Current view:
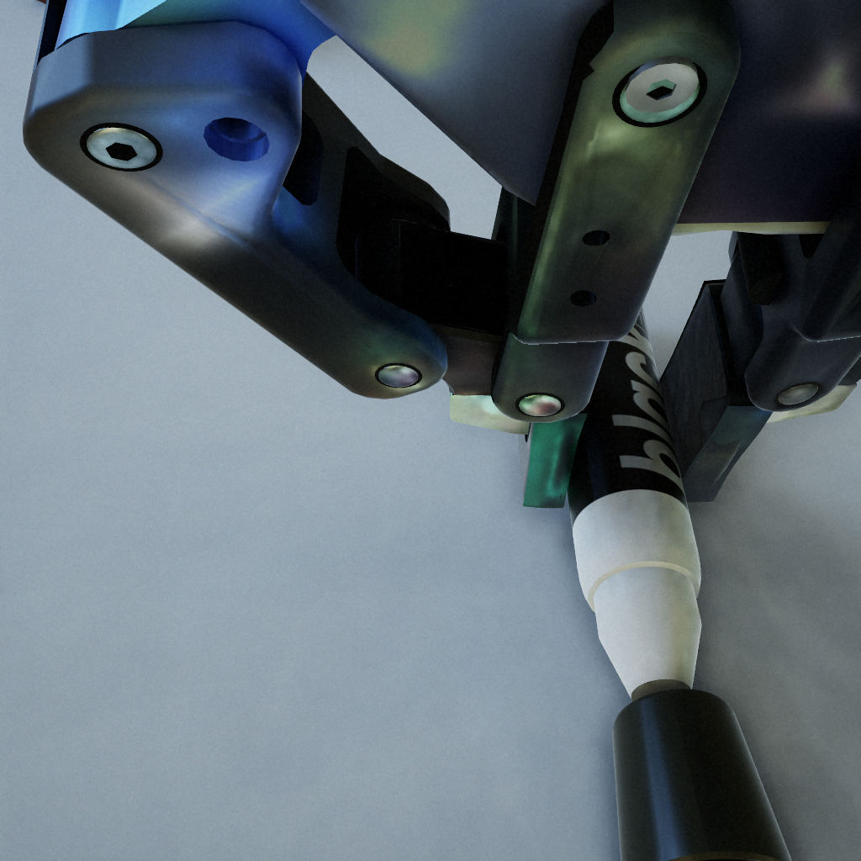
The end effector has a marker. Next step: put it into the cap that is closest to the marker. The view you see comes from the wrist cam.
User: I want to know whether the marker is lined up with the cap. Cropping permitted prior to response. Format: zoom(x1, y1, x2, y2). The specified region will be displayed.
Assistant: zoom(411, 411, 861, 861)
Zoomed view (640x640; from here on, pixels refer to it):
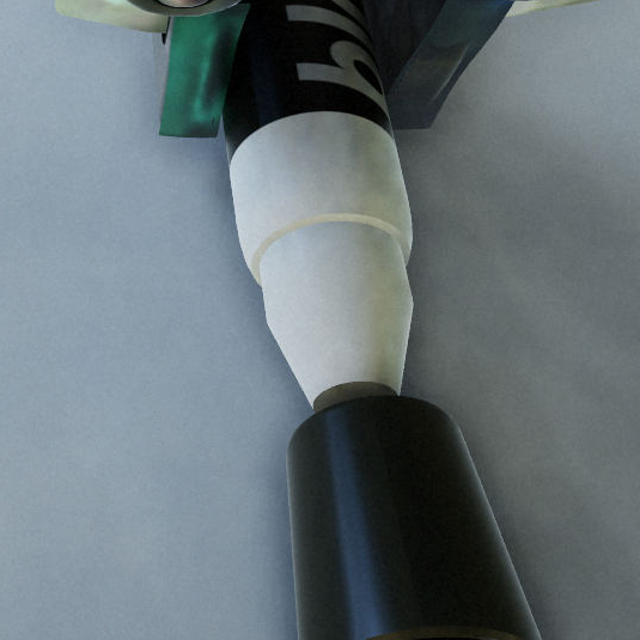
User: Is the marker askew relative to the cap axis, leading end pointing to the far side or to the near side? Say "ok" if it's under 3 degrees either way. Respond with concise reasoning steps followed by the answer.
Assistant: Leading end at (355, 403)
50 mm back along its center line: (287, 25)
If it were straight, that would be at (278, 50)
The difference has a component of 23.2 px to the near side
At about 6.1 px/mm, that's 23.2 / 6.1 = 3.8 mm
Its tail end leans asin(3.8 / 50) = 4° that way, so its leading end points to the far side
Final answer: far side
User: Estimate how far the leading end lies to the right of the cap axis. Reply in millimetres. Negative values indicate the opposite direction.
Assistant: -0.7
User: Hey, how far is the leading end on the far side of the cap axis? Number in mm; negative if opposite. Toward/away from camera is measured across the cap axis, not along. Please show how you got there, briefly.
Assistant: Leading end at (355, 403), cap at (372, 443)
Gap along the axis ≈ 3.1 mm
Pushed straight in, it lands at (361, 431)
Its miss has a component of 13.7 px to the near side
Scale that way ≈ 5.91 px/mm
Offset = 13.7 / 5.91 = 2.3 mm
Final answer: -2.3
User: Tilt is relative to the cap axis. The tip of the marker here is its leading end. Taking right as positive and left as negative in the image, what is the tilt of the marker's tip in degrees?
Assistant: -2°
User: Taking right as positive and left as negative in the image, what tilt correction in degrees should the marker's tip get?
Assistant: 2°
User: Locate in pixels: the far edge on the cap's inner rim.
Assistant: (381, 484)
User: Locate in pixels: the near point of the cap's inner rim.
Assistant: (362, 400)
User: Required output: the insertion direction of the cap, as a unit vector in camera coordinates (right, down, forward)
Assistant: [0.01, 0.65, -0.76]
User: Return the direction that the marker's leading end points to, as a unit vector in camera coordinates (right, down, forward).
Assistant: [0.00, 0.71, -0.70]
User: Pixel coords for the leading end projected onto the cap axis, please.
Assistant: (365, 415)
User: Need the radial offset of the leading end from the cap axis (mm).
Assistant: 2.4
